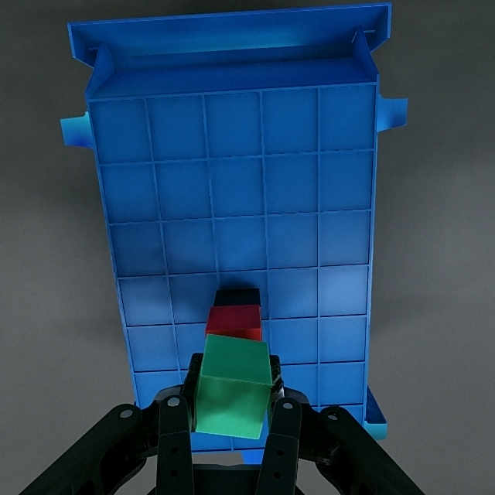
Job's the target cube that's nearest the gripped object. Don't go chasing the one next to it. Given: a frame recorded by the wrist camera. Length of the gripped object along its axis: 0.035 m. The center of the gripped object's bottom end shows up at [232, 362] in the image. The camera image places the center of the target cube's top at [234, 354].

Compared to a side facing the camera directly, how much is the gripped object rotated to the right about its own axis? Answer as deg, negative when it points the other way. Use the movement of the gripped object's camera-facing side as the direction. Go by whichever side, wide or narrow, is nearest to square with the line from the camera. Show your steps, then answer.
Across its leading end, its midline runs from [202, 358] to [261, 366]
Square to the camera, that would run from [202, 361] to [262, 363]
So it's rolled about 7° to the right
So: 7

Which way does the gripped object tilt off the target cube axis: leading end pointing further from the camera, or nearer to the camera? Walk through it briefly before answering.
Leading end at [232, 362]
30 mm back along its center line: [231, 401]
If it were straight, that would be at [230, 398]
The difference has a component of 3.6 px further from the camera
At about 1.69 px/mm, that's 3.6 / 1.69 = 2.1 mm
Its rear end leans asin(2.1 / 30) = 4° that way, so its leading end points nearer to the camera
So: nearer

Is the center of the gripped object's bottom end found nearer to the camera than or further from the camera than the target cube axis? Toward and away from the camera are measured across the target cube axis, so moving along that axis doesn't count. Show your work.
Leading end at [232, 362], target cube at [234, 354]
Gap along the axis ≈ 15.3 mm
Pushed straight on, it lands at [233, 348]
Its miss has a component of 6.0 px nearer to the camera
Scale that way ≈ 1.4 px/mm
Offset = 6.0 / 1.4 = 4.3 mm
So: nearer

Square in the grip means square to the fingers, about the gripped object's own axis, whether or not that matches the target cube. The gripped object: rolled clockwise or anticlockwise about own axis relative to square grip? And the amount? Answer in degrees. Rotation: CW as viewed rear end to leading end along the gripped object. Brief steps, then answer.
Across its leading end, its midline runs from [202, 358] to [261, 366]
Square in the fingers, that would run from [202, 362] to [262, 362]
So it's rolled about 10° clockwise
So: 10° clockwise

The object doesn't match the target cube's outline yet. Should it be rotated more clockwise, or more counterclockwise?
It should be rotated more counterclockwise.

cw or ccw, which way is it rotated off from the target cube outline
cw

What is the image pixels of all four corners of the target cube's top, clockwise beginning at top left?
[204, 330], [261, 327], [263, 377], [208, 379]

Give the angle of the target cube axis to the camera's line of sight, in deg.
33

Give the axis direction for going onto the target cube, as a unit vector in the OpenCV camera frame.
[0.00, -0.27, 0.96]

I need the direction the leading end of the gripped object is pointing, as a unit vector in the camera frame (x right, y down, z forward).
[-0.01, -0.33, 0.94]

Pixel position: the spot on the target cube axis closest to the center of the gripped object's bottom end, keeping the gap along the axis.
[233, 369]
